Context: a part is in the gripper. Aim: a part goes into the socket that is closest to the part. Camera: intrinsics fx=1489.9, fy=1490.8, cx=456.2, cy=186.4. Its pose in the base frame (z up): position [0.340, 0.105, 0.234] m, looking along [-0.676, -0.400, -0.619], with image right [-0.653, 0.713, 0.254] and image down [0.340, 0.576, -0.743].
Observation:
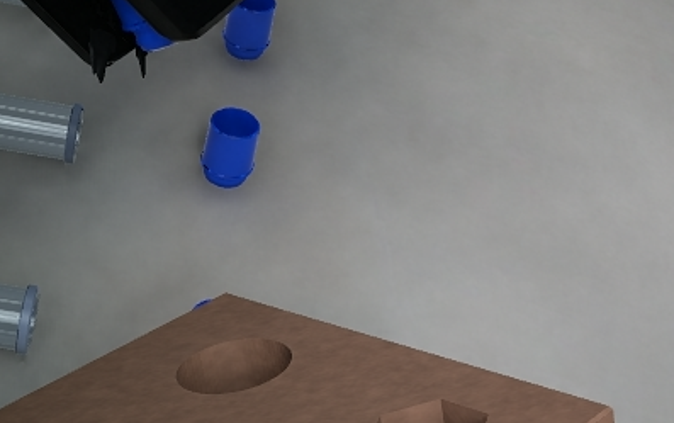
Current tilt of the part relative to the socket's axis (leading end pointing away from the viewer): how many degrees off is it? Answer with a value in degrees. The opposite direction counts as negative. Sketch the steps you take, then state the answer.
If it were straight, the part would be seen about 77° from end-on
It's seen about 81° from end-on
Its back end leans 81 - 77 = 4° away from the viewer, so its leading end points toward the viewer
So: -4
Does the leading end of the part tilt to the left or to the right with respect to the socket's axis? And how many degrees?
right, 15 degrees
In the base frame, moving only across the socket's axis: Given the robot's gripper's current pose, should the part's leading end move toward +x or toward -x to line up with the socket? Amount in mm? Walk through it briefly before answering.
Move to the right ≈ -0.9 mm, along [-0.81, 0.52, 0.28]
Move away from the viewer ≈ -8.4 mm, along [-0.59, -0.71, -0.39]
x: -0.9 × -0.81 + -8.4 × -0.59 = 5.7 mm
So: +x, 5.7 mm
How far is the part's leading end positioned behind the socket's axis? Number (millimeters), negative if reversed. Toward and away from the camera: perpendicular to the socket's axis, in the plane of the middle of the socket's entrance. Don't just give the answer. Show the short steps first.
Leading end at (176, 37), socket at (234, 365)
Gap along the axis ≈ 48.8 mm
Pushed straight in, it lands at (235, 340)
Its miss has a component of 23.7 px away from the viewer
Scale that way ≈ 2.81 px/mm
Offset = 23.7 / 2.81 = 8.4 mm
So: 8.4
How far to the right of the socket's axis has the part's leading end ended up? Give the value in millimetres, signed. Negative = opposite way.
0.9
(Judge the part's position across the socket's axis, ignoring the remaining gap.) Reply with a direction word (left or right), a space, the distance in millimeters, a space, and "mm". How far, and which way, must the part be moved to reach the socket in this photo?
left 0.9 mm
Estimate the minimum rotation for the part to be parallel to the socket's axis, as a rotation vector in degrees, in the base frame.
[-12, -8, -5]
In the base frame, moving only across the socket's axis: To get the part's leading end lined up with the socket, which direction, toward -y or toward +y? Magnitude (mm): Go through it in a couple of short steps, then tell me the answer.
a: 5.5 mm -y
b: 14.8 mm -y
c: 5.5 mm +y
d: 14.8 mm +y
Move to the right ≈ -0.9 mm, along [-0.81, 0.52, 0.28]
Move away from the viewer ≈ -8.4 mm, along [-0.59, -0.71, -0.39]
y: -0.9 × 0.52 + -8.4 × -0.71 = 5.5 mm
So: c
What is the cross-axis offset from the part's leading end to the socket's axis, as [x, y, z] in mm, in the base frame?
[5.7, 5.5, 3.0]
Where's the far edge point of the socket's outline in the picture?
(229, 341)
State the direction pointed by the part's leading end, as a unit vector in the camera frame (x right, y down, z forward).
[0.38, 0.87, 0.32]
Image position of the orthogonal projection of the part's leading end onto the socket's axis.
(172, 52)
